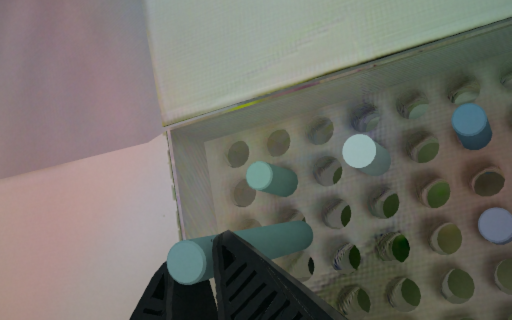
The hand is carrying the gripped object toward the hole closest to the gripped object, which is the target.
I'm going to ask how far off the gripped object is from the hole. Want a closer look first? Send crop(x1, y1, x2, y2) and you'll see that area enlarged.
crop(220, 180, 340, 300)
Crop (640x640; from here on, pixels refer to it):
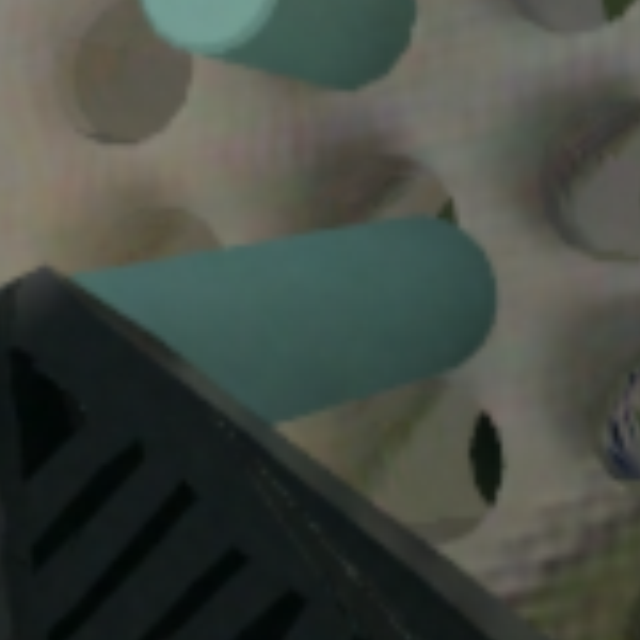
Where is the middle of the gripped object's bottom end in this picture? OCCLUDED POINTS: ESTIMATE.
(420, 295)
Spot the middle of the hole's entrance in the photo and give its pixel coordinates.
(382, 233)
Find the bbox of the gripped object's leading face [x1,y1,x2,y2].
[344, 215, 497, 375]
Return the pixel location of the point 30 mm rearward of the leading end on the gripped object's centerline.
(230, 341)
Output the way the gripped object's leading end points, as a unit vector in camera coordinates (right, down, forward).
[0.35, 0.05, 0.94]
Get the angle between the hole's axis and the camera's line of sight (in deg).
21°
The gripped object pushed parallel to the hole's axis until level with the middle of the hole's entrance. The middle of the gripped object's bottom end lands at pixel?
(424, 295)
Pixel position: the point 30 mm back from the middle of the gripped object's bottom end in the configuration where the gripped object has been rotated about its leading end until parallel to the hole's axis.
(192, 277)
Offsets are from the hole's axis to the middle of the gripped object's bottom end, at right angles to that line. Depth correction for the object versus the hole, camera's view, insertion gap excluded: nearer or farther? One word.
farther
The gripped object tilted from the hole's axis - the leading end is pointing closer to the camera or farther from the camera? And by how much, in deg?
farther, 4°
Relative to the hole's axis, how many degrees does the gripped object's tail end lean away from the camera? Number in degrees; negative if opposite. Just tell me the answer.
-4
